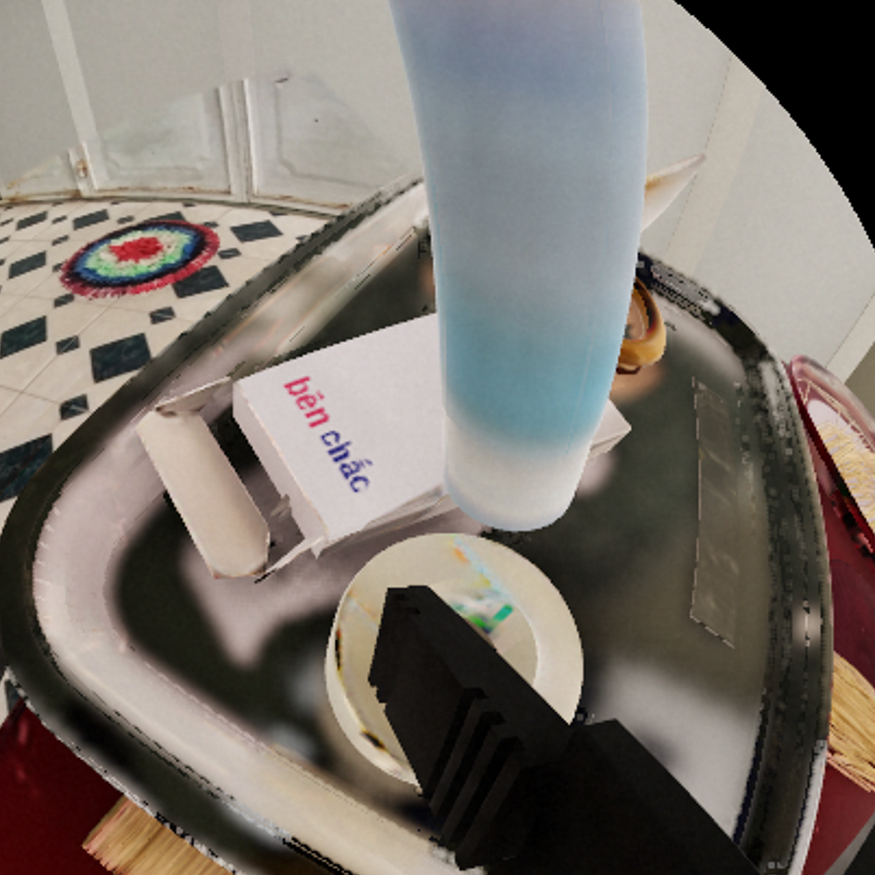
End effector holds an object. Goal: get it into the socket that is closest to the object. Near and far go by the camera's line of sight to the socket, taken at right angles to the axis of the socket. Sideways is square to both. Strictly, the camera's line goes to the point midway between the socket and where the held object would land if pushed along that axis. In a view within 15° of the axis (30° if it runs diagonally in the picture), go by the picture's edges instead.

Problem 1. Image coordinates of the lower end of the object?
(509, 472)

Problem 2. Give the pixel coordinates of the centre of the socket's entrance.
(468, 649)

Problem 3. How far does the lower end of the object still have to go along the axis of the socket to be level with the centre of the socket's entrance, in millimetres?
25 mm

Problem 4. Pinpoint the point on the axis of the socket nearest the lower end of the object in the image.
(531, 590)

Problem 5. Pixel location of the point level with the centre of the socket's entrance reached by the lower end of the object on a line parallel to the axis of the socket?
(461, 552)

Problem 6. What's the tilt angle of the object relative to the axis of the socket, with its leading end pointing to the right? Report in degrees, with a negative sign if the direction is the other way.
12

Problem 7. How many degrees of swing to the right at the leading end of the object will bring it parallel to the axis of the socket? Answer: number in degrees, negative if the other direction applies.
-12

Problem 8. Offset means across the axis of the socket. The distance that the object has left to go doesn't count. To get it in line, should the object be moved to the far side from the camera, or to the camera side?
To the camera side, 14 mm.

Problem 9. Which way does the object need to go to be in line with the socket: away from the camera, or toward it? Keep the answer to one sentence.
It needs to go toward the camera.
